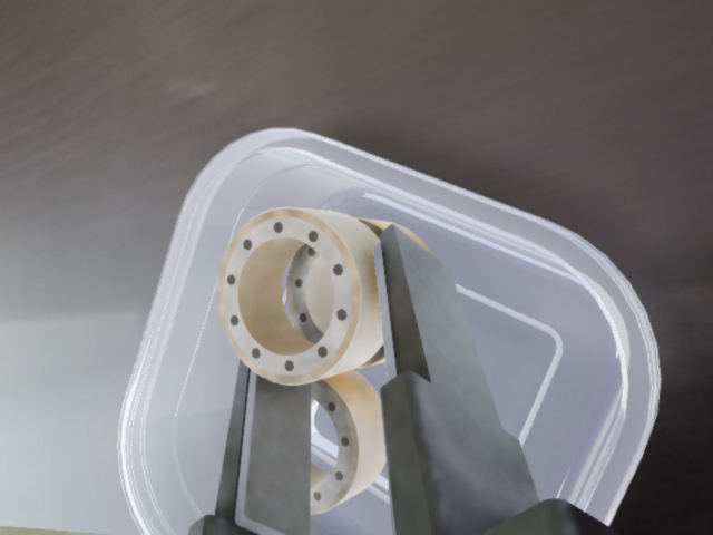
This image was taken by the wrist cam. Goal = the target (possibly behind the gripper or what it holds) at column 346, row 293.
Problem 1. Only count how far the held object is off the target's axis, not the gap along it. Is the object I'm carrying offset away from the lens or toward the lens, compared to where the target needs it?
It's offset toward the lens.

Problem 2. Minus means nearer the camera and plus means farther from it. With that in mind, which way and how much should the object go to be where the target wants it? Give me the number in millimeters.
+1.8 mm
